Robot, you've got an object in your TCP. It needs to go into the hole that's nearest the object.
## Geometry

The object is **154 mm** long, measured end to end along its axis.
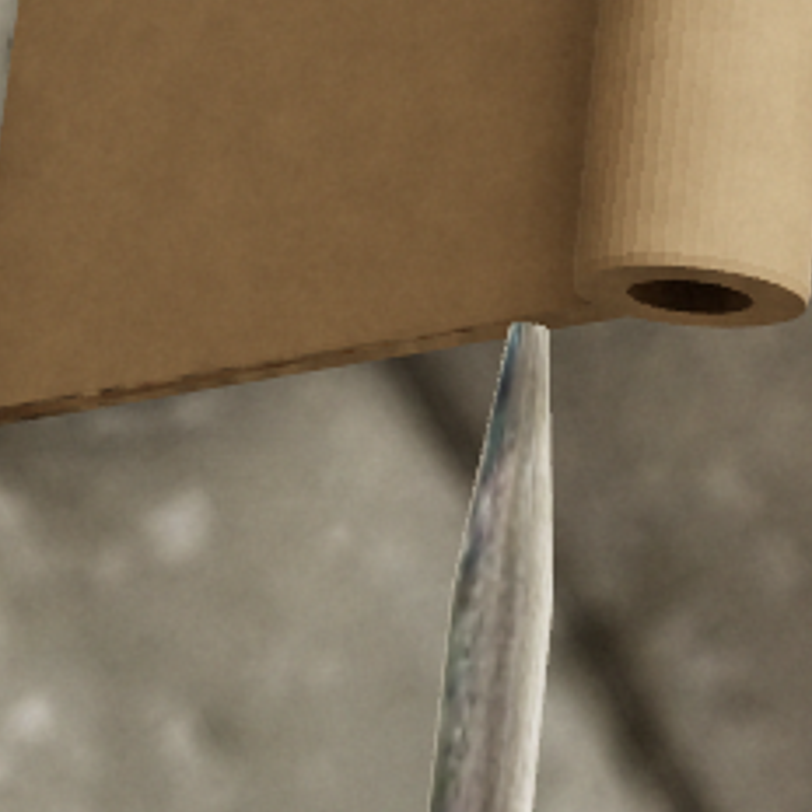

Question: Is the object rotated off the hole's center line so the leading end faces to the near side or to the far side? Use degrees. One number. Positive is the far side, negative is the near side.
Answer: 1
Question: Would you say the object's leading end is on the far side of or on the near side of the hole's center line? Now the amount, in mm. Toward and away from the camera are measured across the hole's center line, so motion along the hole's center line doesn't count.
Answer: far side, 6.1 mm
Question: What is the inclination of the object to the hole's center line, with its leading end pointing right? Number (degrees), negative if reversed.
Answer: 0
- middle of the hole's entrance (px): [690, 297]
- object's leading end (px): [529, 328]
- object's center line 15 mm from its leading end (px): [500, 613]
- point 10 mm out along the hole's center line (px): [673, 491]
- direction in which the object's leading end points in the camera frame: [0.12, -0.95, 0.30]
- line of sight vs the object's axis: 75°
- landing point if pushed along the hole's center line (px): [530, 311]
